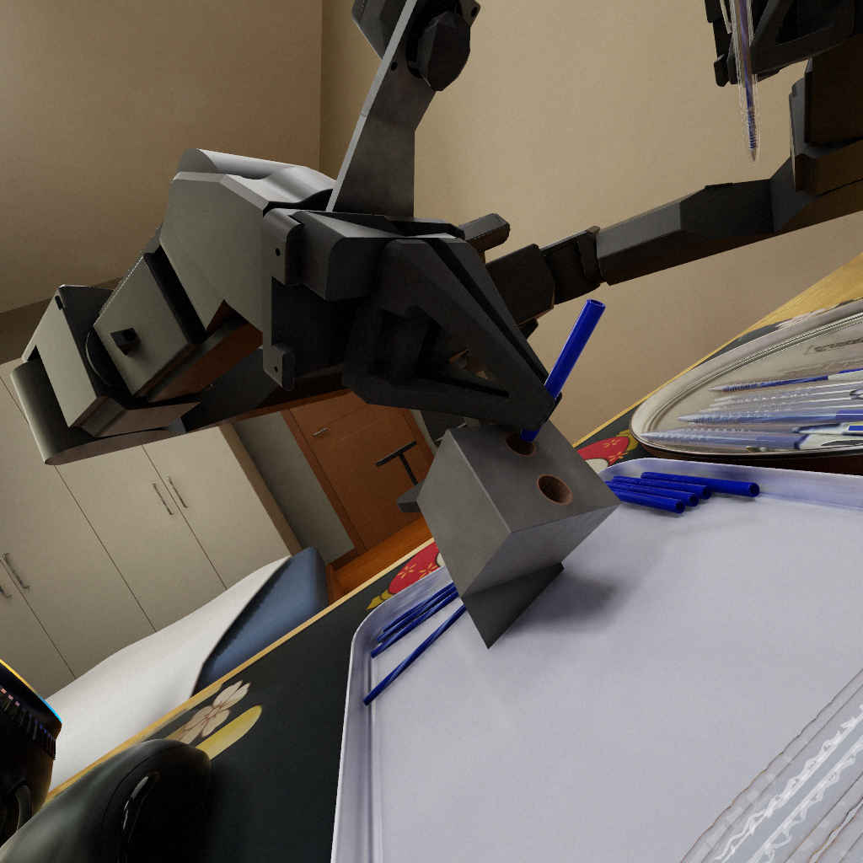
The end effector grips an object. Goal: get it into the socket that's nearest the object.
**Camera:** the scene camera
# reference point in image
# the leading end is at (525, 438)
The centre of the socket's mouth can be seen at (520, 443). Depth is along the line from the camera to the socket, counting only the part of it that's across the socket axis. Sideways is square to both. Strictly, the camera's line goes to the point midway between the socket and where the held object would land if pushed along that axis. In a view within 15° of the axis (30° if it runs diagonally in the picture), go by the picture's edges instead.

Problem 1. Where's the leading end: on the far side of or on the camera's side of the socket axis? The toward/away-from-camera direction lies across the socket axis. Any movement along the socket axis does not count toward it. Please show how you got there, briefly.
Leading end at (525, 438), socket at (520, 443)
Gap along the axis ≈ 0.6 mm
Pushed straight in, it lands at (525, 439)
Its miss has a component of 6.2 px away from the camera
Scale that way ≈ 1.43 px/mm
Offset = 6.2 / 1.43 = 4.3 mm
Answer: far side
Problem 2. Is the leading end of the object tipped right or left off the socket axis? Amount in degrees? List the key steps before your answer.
Leading end at (525, 438)
50 mm back along its center line: (587, 321)
If it were straight, that would be at (596, 325)
The difference has a component of 10.7 px left
At about 3.26 px/mm, that's 10.7 / 3.26 = 3.3 mm
Its rear end leans asin(3.3 / 50) = 4° that way, so its leading end points right
Answer: right, 4°
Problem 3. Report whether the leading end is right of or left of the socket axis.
right
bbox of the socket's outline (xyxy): [505, 432, 534, 455]
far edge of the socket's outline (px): (524, 436)
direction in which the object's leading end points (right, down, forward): [-0.23, 0.76, 0.61]
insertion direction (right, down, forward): [-0.28, 0.72, 0.63]
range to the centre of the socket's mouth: 14.7 cm
